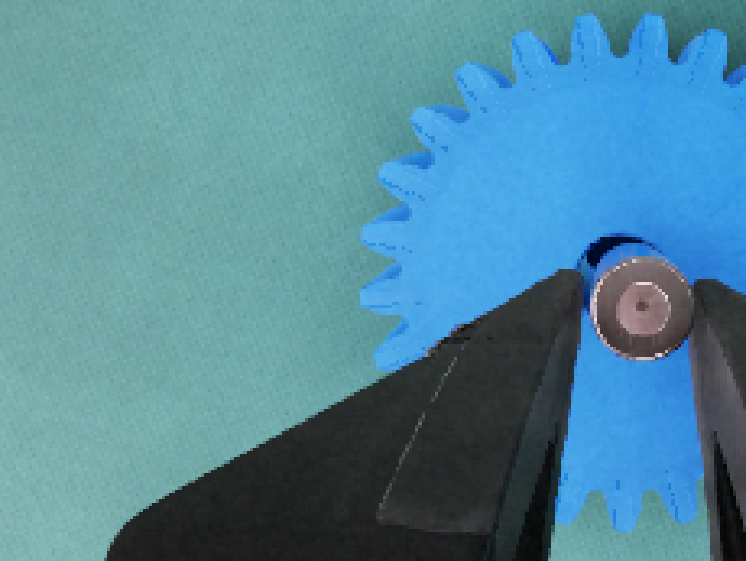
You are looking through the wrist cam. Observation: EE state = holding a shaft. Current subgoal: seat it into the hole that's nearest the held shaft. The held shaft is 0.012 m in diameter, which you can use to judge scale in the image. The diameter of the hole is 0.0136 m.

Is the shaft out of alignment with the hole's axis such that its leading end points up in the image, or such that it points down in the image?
Down
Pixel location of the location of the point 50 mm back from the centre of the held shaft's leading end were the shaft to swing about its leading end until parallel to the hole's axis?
(642, 349)
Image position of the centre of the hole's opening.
(621, 279)
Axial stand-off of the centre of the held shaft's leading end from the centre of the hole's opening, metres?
Unclear from nearly end-on: probably 0.0000 to 0.0120 m. A side view would settle it.
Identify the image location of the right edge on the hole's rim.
(666, 279)
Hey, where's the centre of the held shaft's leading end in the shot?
(633, 282)
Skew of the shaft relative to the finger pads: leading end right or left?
Left
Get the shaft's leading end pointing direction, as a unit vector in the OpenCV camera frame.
[-0.01, -0.05, 1.00]
